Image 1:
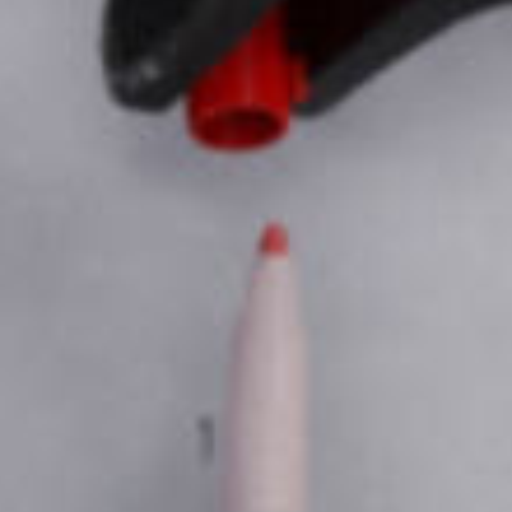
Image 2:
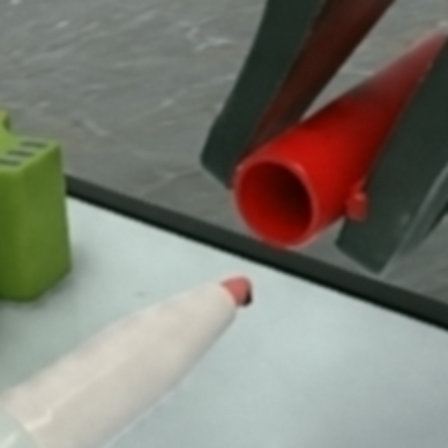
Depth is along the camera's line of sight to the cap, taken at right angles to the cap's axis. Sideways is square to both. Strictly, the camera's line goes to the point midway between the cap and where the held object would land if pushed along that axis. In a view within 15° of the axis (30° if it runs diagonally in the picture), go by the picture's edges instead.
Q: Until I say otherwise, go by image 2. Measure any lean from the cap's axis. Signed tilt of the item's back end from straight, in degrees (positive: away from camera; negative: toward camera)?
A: +7°
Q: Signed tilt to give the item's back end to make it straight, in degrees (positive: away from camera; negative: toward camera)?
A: -7°
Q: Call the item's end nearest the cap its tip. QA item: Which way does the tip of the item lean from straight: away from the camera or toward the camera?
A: The tip leans 7° toward the camera.
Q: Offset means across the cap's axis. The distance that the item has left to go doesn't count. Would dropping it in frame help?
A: No
